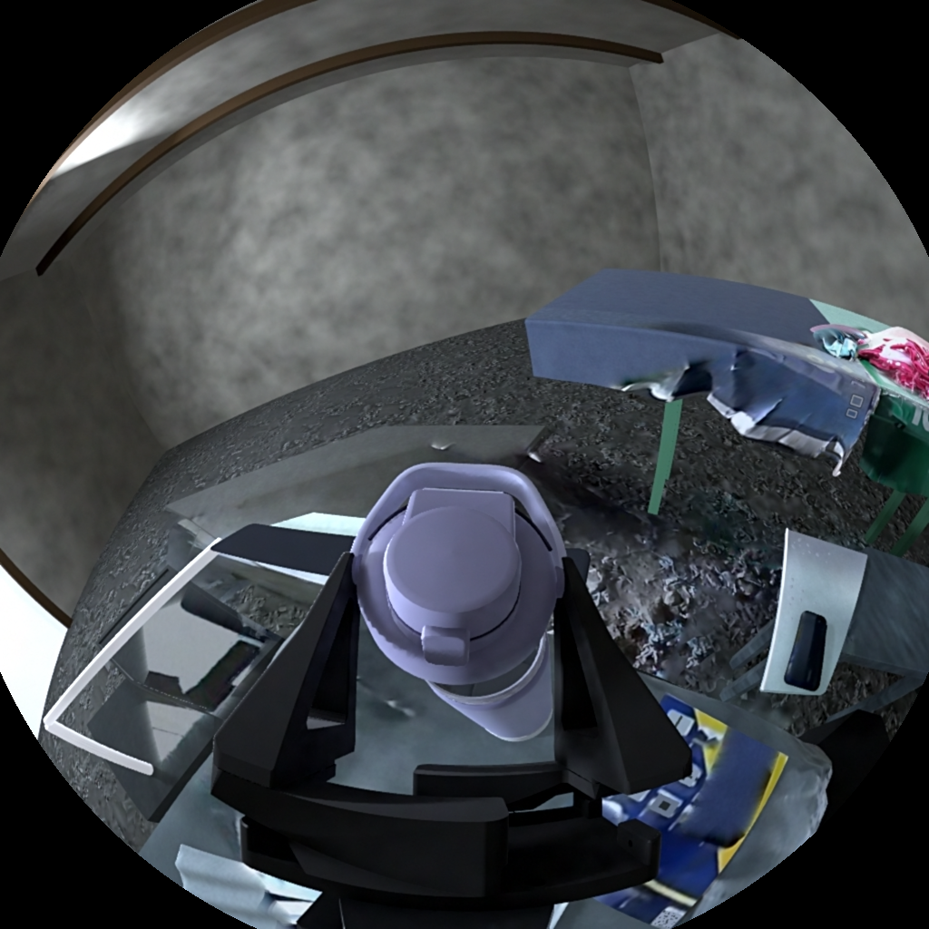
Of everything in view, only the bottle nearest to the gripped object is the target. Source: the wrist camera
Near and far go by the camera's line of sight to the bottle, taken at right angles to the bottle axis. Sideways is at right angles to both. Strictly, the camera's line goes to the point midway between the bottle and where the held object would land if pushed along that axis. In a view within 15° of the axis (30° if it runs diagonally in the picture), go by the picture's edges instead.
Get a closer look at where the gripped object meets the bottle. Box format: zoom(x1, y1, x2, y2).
zoom(330, 460, 660, 790)
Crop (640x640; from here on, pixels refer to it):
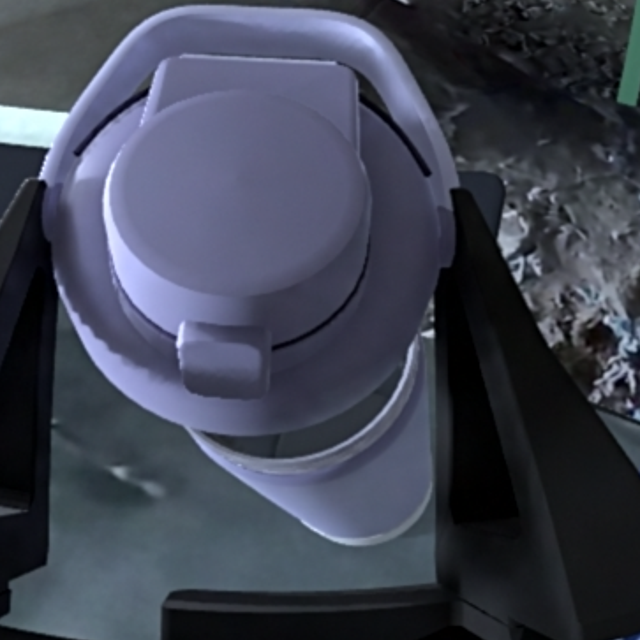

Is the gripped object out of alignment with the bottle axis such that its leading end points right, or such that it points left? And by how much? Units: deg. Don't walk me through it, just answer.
Left, 12 degrees

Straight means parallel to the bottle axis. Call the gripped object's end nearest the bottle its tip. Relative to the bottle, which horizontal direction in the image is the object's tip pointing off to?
Left

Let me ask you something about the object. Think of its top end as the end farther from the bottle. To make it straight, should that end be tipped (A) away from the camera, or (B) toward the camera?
A

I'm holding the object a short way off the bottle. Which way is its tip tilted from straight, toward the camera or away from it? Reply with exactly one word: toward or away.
away

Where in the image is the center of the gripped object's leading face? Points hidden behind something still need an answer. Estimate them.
[247, 266]

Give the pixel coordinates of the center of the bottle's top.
[283, 340]

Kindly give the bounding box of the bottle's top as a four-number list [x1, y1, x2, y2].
[159, 230, 418, 466]

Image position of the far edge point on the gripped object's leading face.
[187, 141]

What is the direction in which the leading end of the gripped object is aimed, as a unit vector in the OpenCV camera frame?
[0.00, 0.77, 0.64]

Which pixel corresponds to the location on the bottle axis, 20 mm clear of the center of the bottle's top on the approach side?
[265, 307]

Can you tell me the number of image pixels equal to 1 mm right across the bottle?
4.1

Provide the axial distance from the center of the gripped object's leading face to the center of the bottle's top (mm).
39.6 mm

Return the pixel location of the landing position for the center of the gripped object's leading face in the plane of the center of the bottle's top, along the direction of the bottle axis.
[286, 340]

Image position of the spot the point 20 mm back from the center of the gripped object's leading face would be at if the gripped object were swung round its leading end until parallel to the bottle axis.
[220, 212]
